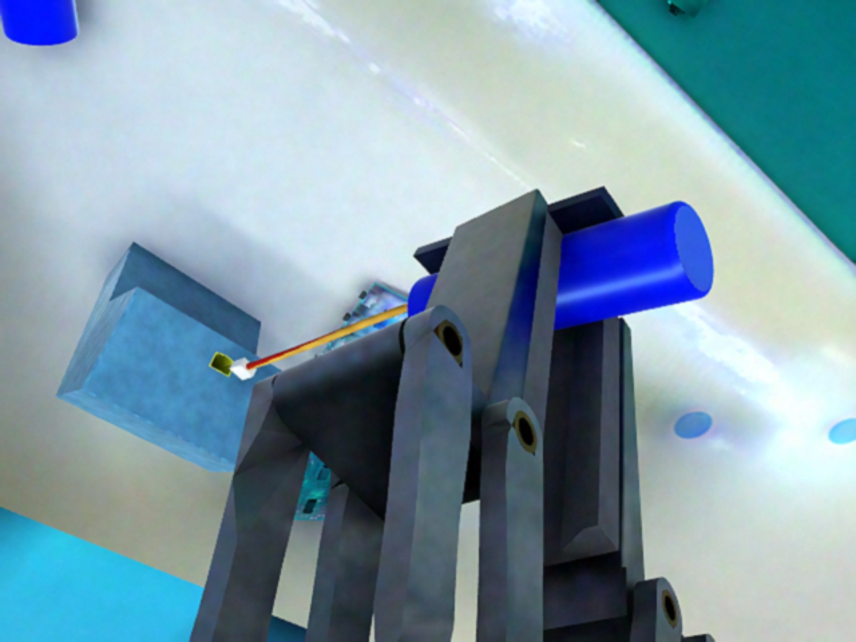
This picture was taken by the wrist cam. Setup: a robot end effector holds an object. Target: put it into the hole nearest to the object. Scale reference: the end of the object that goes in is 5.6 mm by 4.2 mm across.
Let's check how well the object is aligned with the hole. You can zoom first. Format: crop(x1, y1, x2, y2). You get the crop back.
crop(190, 270, 330, 410)
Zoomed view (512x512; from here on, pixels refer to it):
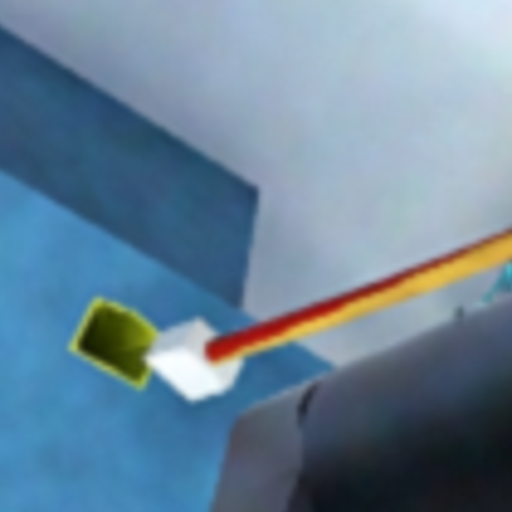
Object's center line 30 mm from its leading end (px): (411, 304)

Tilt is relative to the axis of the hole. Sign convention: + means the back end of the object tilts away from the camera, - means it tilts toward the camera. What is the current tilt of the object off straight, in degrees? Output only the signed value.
+12

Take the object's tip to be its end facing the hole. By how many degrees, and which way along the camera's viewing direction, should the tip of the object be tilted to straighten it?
12° away from the camera

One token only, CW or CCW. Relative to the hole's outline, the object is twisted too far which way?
CW

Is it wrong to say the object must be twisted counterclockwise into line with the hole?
No

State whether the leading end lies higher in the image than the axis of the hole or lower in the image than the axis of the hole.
Lower

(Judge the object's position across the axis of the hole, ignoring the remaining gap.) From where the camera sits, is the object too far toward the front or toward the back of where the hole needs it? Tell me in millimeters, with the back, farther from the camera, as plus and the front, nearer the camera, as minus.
+2 mm
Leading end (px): (175, 364)
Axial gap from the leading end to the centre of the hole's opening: 6 mm
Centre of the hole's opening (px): (119, 340)
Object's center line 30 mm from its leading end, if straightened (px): (348, 325)
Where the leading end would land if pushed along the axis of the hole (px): (146, 371)
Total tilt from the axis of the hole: 12°
